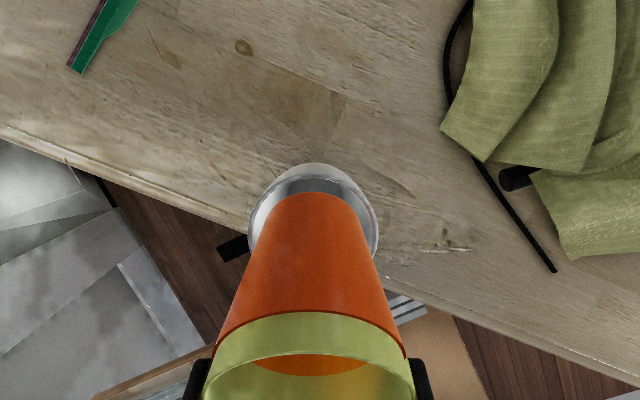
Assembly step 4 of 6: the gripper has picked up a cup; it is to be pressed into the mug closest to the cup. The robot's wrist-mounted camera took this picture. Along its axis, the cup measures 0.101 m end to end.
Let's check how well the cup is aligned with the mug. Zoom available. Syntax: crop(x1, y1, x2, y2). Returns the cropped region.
crop(130, 20, 510, 400)
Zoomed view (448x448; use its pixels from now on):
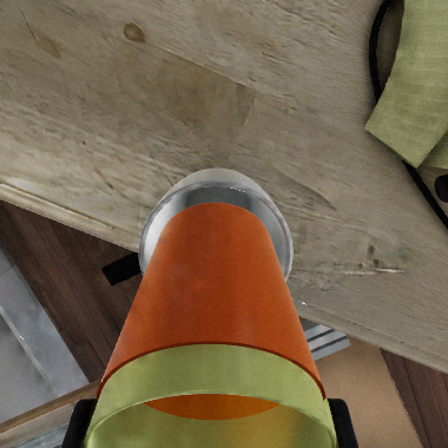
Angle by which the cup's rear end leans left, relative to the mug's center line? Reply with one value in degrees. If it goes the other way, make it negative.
-1
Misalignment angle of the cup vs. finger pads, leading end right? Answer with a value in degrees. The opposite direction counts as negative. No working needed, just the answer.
0
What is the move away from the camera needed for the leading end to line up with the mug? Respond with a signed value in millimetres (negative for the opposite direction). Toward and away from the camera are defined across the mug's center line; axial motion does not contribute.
14.9
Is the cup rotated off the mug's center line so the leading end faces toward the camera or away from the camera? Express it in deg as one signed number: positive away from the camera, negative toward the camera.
-19
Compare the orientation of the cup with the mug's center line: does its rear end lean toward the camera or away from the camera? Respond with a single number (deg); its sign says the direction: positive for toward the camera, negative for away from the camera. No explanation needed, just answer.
-19
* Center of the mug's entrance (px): (215, 257)
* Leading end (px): (215, 246)
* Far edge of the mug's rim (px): (212, 321)
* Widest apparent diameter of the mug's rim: 145 px
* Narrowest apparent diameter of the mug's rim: 134 px
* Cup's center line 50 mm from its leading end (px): (213, 323)
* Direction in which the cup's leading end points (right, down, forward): [-0.01, -0.57, 0.82]
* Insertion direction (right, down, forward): [0.00, -0.27, 0.96]
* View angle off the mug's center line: 23°
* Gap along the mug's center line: 21.8 mm
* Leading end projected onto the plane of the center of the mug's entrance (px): (215, 233)
